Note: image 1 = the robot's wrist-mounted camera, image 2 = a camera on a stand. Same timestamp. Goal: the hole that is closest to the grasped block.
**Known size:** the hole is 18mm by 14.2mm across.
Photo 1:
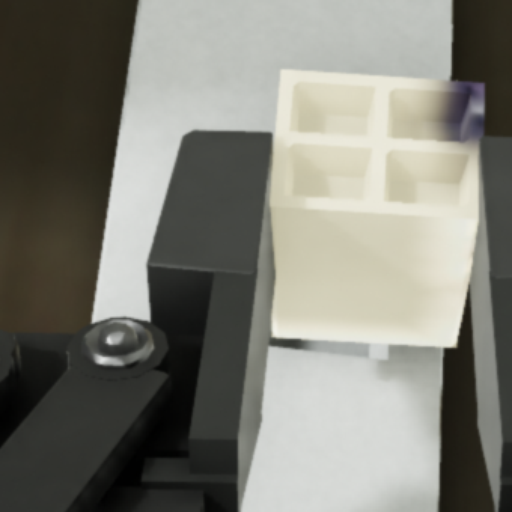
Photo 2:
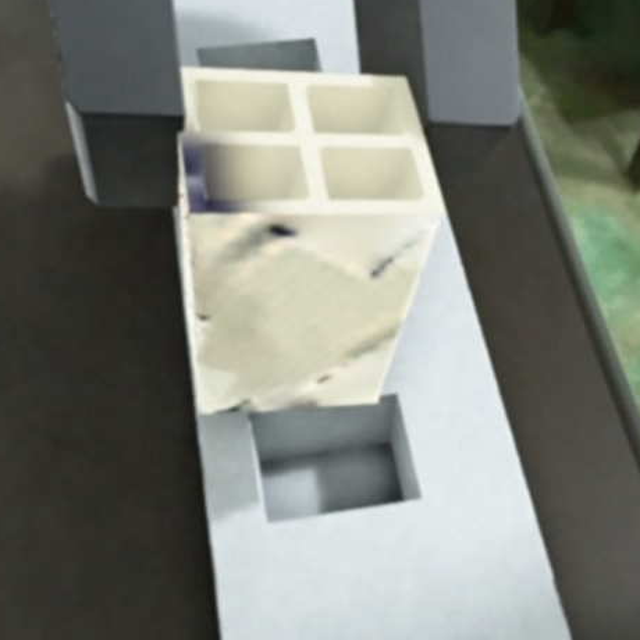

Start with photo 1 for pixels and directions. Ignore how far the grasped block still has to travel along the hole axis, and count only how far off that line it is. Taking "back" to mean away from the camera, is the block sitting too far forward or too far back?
too far forward
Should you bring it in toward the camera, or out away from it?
Out away from it
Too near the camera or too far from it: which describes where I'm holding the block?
Too near the camera.
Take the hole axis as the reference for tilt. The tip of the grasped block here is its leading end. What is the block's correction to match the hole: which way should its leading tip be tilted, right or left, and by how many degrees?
Left, 8 degrees
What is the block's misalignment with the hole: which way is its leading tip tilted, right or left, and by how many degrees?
Right, 8 degrees
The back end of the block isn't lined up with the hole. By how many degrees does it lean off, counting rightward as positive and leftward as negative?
-8°
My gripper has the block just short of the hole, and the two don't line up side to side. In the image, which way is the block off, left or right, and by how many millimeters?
Right, 5.4 mm
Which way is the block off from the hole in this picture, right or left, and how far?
Right, 5.4 mm
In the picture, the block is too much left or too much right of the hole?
Too much right
